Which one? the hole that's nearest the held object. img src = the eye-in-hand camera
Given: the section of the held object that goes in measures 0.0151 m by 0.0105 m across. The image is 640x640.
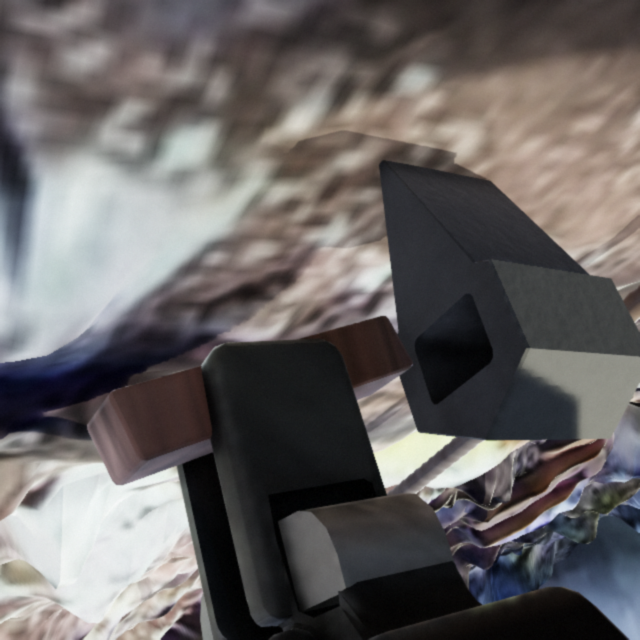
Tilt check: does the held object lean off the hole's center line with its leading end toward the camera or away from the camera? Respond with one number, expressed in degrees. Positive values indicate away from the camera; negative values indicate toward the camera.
7
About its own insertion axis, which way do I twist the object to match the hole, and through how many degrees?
Counterclockwise, through 7 degrees.
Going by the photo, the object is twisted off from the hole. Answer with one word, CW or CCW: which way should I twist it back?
CCW
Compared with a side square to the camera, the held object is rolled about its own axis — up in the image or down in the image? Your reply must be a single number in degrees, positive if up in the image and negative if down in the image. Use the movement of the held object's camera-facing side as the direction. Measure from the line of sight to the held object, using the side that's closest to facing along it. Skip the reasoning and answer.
12
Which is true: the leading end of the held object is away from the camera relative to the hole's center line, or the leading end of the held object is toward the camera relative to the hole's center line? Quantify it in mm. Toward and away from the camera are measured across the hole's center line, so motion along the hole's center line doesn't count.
Toward, 0.2 mm
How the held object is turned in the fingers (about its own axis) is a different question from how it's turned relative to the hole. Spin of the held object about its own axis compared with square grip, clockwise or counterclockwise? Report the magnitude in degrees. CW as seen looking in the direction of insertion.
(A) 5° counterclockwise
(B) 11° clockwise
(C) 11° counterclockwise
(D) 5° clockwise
D
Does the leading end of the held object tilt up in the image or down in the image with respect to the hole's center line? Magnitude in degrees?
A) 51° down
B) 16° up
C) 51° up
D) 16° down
B
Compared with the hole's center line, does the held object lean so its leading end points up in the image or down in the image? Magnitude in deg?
Up, 16°
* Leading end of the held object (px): (381, 355)
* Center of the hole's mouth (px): (451, 349)
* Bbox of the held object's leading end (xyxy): [348, 312, 419, 395]
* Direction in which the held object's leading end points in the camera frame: [0.75, -0.21, 0.62]
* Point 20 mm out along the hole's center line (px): (365, 343)
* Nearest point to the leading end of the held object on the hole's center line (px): (381, 345)
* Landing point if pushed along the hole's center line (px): (451, 359)
